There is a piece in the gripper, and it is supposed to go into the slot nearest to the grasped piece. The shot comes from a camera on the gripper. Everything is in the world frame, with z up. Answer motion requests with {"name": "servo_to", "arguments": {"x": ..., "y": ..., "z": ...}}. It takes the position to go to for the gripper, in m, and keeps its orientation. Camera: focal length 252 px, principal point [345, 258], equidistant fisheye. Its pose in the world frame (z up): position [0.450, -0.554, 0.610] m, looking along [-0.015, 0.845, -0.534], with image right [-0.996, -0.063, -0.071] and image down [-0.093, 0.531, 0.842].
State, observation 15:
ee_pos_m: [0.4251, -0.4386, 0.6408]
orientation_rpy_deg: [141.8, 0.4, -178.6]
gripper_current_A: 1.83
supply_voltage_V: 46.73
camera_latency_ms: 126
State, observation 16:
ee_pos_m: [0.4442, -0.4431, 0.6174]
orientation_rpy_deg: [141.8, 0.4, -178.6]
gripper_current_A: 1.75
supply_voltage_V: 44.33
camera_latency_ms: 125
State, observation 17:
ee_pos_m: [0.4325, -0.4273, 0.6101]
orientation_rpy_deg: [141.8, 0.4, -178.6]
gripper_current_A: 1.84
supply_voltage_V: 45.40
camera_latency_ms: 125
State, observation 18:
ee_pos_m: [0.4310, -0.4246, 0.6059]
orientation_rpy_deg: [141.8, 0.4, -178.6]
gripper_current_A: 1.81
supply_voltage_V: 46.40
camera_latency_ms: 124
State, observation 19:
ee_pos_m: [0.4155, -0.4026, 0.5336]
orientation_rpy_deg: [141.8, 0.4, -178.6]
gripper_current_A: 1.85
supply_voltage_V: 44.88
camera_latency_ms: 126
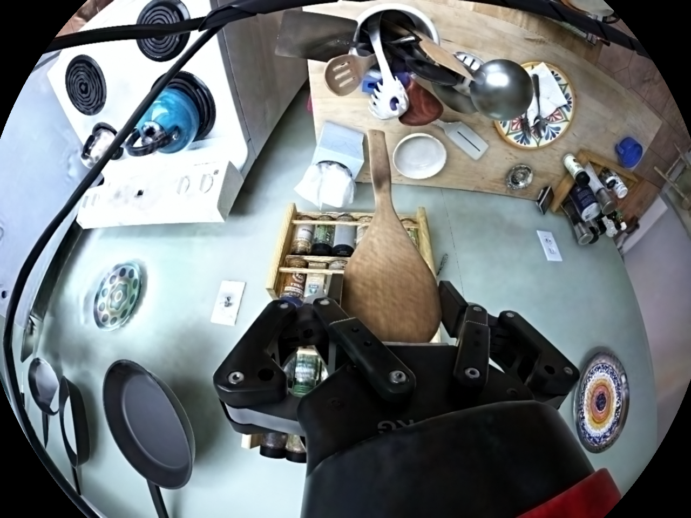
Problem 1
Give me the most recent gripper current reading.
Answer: 1.85 A
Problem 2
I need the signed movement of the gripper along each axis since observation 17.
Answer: [-0.0170, 0.0247, -0.0765]
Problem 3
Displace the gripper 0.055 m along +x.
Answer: {"name": "servo_to", "arguments": {"x": 0.4705, "y": -0.4026, "z": 0.5336}}
